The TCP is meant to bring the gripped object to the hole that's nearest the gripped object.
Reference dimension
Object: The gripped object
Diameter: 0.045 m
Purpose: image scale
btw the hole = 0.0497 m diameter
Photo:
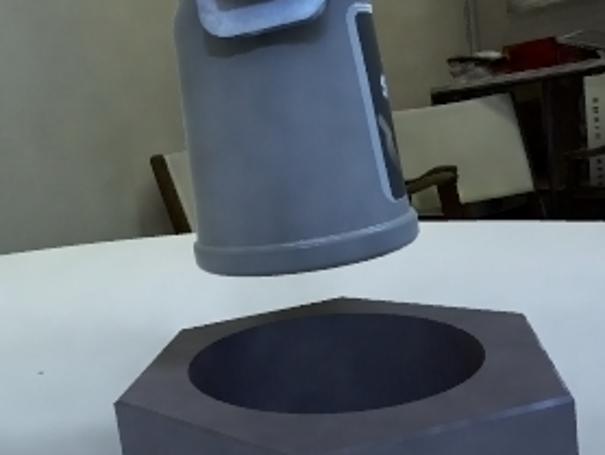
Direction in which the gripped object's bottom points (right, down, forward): [0.19, 0.97, 0.14]
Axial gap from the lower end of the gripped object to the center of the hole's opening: 14 mm
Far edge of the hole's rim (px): (321, 314)
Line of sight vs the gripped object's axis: 79 degrees
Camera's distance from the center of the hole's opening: 12.8 cm
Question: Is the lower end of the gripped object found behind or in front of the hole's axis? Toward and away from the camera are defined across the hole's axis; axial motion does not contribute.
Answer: Behind
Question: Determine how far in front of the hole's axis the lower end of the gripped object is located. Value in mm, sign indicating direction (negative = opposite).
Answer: -25
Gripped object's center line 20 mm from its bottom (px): (289, 155)
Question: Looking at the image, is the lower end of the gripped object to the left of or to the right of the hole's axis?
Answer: Left
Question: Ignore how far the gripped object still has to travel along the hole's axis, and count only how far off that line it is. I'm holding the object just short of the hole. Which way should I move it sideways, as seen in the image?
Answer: Right.
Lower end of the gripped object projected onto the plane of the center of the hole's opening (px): (312, 315)
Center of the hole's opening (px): (327, 354)
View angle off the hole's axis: 70 degrees
